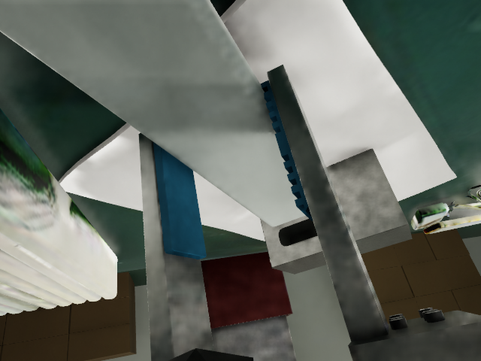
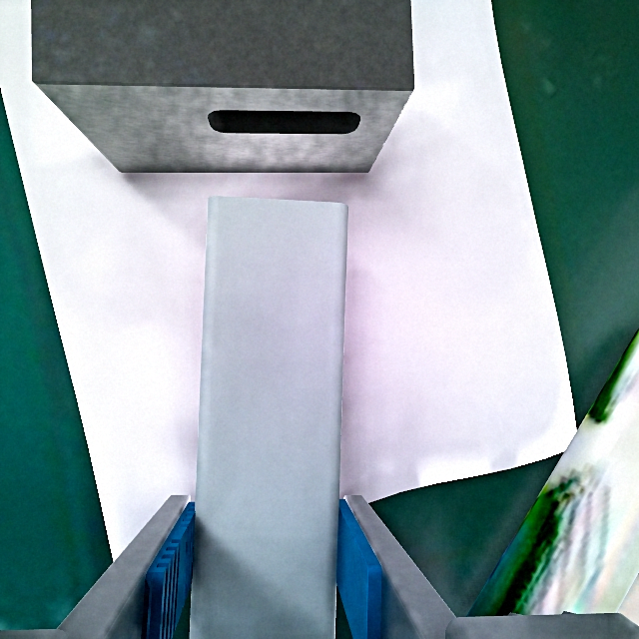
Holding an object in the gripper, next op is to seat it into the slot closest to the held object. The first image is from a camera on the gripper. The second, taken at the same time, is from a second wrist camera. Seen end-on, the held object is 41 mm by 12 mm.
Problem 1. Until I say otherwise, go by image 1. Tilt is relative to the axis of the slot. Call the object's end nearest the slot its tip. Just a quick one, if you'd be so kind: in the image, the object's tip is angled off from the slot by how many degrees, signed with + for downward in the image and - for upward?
+2°
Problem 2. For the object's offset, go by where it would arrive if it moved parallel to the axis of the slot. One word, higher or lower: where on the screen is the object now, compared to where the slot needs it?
higher
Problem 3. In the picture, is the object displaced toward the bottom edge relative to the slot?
No
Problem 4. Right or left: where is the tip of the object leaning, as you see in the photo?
left
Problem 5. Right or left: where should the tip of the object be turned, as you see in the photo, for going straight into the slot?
right
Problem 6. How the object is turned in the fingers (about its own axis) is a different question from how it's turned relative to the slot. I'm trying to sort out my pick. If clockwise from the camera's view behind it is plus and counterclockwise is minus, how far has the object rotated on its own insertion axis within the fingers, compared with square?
-2°
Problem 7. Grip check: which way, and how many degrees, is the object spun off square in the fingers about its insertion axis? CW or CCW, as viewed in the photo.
CCW 2°
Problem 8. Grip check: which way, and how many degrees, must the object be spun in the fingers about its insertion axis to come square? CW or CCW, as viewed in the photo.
CW 2°
